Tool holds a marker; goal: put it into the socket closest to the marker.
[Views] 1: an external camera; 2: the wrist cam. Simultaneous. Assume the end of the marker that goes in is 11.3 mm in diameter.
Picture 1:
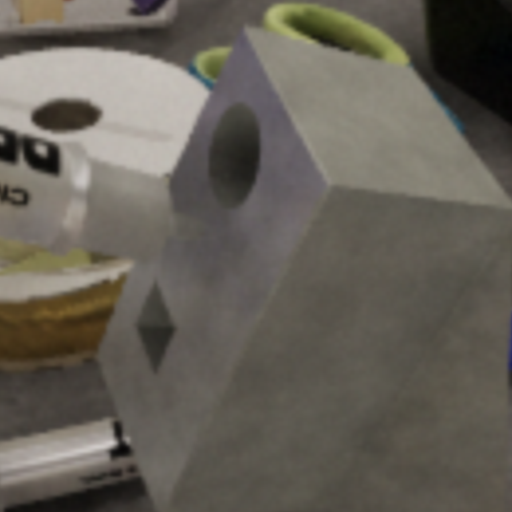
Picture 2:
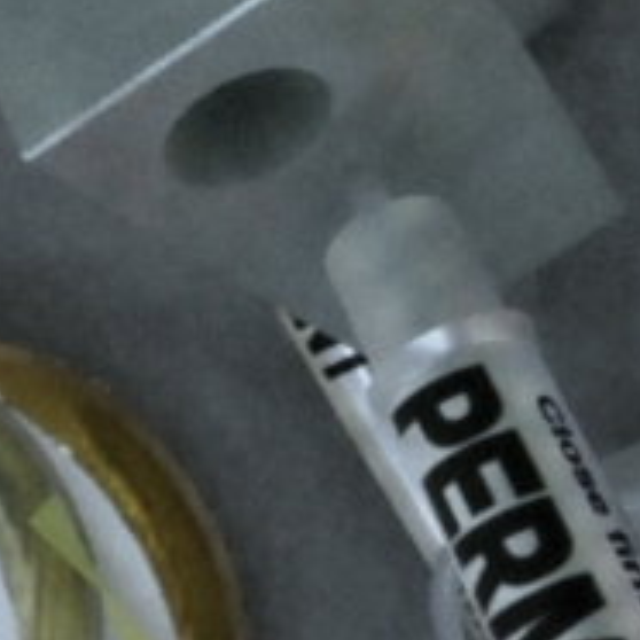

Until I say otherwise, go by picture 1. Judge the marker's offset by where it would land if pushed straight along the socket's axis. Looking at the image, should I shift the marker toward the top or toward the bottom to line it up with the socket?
Shift it toward the top of the image.

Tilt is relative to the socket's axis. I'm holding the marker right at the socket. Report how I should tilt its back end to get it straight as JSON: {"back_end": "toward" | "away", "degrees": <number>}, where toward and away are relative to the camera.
{"back_end": "away", "degrees": 3}

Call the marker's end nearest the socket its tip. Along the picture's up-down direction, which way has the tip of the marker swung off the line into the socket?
Downward

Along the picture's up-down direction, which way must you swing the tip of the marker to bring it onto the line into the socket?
Upward

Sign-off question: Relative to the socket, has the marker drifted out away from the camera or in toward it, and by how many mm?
Out away from the camera, 3.2 mm

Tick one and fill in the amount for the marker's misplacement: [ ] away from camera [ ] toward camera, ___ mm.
Away from camera, 3.2 mm
